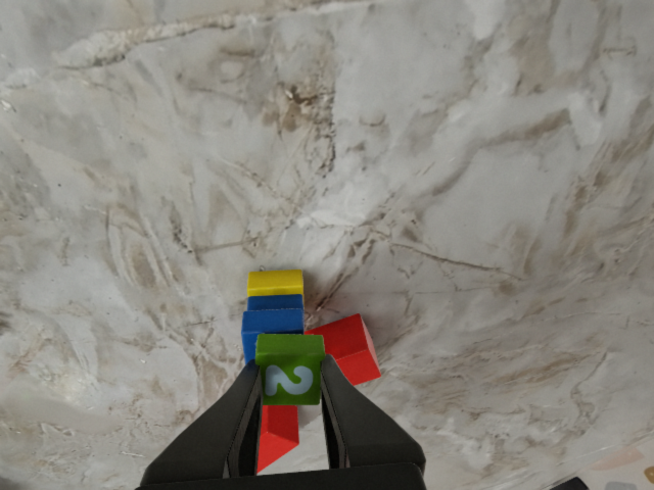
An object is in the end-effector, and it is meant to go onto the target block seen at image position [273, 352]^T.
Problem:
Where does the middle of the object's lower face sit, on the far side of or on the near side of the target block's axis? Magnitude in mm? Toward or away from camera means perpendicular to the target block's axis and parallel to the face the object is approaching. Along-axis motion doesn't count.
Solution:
Near side, 1 mm

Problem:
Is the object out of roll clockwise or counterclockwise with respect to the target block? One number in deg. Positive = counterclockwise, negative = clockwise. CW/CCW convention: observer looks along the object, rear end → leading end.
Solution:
-5

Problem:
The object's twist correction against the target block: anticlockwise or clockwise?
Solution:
The twist correction is anticlockwise.

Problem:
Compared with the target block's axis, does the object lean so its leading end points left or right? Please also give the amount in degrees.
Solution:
Right, 1 deg

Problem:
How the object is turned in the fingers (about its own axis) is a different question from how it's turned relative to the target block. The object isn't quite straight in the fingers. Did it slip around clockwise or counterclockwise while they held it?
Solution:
It slipped around clockwise, 6 degrees.

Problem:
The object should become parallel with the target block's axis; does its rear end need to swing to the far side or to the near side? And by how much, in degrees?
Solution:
Far side, 11 deg
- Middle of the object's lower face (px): (289, 358)
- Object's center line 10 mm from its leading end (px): (289, 374)
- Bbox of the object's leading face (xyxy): [256, 332, 323, 383]
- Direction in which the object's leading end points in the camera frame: [-0.09, -0.40, 0.91]
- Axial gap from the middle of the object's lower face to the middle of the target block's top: 5 mm
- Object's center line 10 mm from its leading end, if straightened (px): (289, 377)
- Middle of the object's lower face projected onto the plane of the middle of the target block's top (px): (288, 350)
